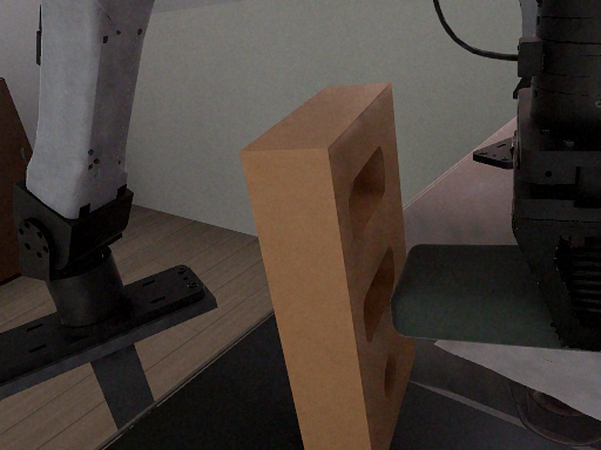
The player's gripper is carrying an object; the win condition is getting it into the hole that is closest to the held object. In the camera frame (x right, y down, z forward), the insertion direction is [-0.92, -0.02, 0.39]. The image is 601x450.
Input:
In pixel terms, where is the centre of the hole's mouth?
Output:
[380, 291]
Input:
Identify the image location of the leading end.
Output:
[399, 286]
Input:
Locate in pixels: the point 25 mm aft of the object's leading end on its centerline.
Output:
[444, 288]
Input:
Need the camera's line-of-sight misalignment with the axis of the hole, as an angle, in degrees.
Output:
76
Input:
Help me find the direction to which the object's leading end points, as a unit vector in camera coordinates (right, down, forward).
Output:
[-0.92, 0.00, 0.40]
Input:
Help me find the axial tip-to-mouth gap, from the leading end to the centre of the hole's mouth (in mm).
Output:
9.9
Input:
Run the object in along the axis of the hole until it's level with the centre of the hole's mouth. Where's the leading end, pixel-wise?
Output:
[382, 285]
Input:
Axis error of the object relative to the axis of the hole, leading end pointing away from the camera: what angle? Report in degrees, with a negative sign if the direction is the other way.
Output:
0
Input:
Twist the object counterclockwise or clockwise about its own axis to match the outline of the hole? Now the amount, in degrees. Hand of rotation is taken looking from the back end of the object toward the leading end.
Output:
1° counterclockwise
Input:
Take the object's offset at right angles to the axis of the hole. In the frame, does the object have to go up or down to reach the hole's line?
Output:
It has to go down in the frame.
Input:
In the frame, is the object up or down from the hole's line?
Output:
It's up from the line in the frame.
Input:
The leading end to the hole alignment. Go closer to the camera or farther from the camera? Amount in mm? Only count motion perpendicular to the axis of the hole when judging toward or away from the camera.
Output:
Unclear from this view: somewhere between 6.0 mm closer and 5.0 mm farther. A closer look or another angle would help.
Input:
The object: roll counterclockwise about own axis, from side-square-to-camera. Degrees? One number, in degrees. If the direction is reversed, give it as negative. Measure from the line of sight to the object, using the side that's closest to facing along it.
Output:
33
